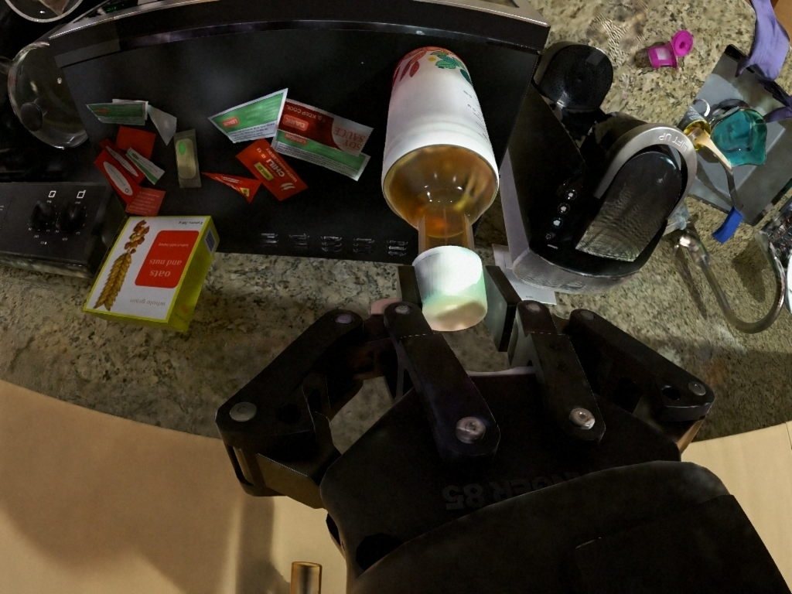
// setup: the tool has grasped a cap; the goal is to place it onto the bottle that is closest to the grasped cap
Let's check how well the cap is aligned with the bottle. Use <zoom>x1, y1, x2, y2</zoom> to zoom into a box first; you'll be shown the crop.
<zoom>390, 210, 520, 340</zoom>
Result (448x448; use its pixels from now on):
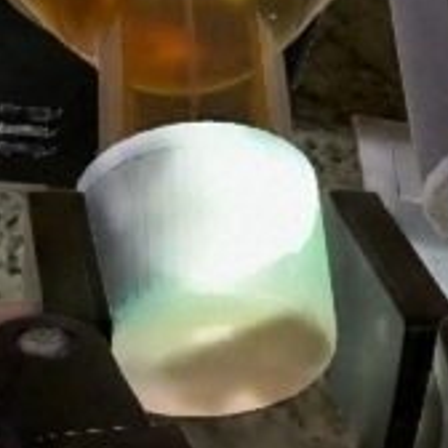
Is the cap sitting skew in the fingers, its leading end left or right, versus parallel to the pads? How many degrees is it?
3° right
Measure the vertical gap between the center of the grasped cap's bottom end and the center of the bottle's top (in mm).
7.8
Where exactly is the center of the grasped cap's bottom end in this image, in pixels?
[195, 197]
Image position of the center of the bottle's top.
[197, 170]
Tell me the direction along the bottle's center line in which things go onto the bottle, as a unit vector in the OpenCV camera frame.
[0.02, -0.83, 0.55]
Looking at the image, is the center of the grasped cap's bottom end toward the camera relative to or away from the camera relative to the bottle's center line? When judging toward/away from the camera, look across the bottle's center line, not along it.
Toward
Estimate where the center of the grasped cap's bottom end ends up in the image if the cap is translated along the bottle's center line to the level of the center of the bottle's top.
[192, 150]
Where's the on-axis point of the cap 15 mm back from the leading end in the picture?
[201, 294]
